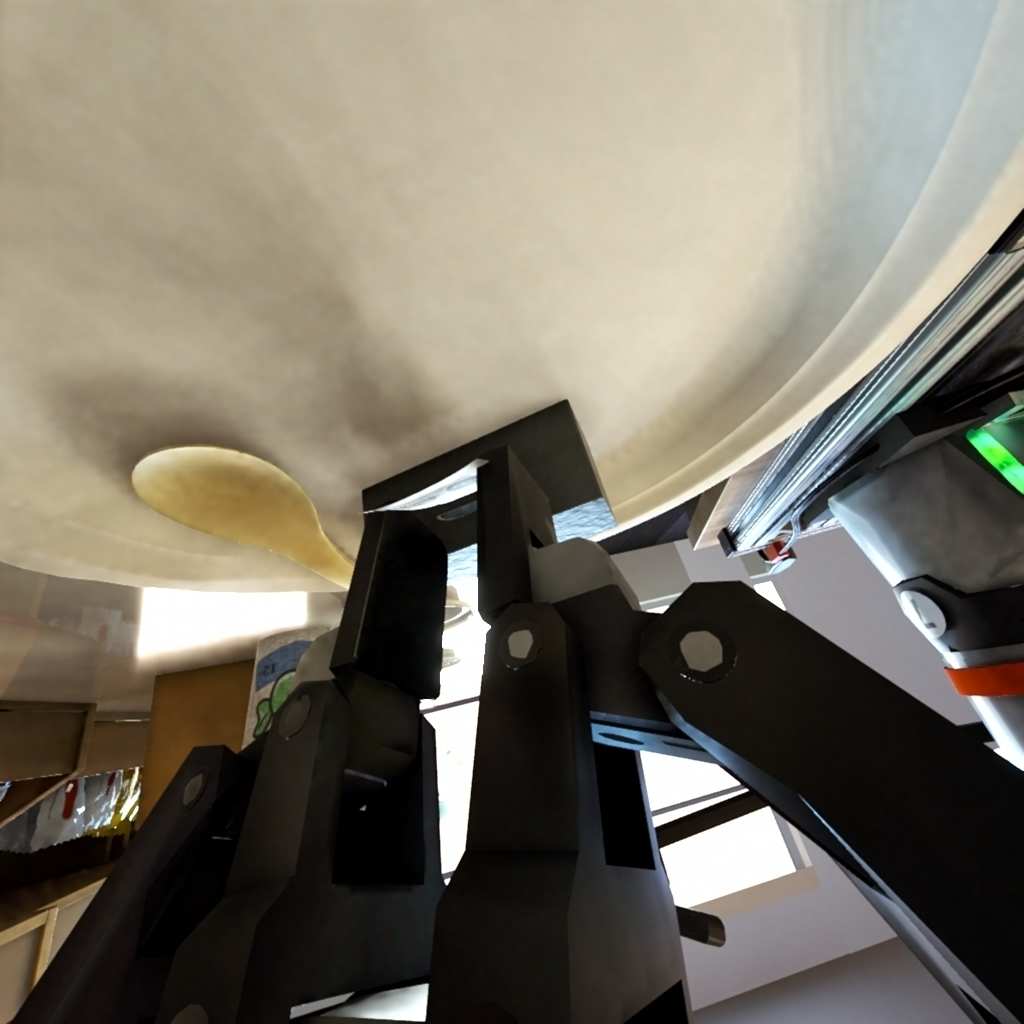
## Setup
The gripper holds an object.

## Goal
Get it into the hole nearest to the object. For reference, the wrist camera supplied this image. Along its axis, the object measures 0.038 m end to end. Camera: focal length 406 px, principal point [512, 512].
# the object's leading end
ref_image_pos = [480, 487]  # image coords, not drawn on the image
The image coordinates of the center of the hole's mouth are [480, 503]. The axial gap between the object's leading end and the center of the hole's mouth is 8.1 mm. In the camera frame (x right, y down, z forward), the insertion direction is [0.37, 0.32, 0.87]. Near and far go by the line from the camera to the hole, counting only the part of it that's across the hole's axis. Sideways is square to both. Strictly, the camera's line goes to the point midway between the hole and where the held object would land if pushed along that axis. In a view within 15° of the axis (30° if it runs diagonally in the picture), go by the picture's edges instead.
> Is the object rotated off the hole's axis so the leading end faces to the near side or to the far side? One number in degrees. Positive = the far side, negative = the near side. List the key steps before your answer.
Leading end at [480, 487]
30 mm back along its center line: [433, 489]
If it were straight, that would be at [418, 434]
The difference has a component of 37.8 px to the near side
At about 3.61 px/mm, that's 37.8 / 3.61 = 10.5 mm
Its tail end leans asin(10.5 / 30) = 20° that way, so its leading end points to the far side
=> 20
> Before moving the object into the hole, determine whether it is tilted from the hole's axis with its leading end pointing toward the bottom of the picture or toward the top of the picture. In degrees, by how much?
13 deg up
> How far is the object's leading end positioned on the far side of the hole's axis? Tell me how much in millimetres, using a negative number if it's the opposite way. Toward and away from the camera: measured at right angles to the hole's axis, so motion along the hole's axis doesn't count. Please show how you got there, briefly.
Leading end at [480, 487], hole at [480, 503]
Gap along the axis ≈ 8.1 mm
Pushed straight in, it lands at [492, 497]
Its miss has a component of 5.1 px to the near side
Scale that way ≈ 2.85 px/mm
Offset = 5.1 / 2.85 = 1.8 mm
=> -1.8
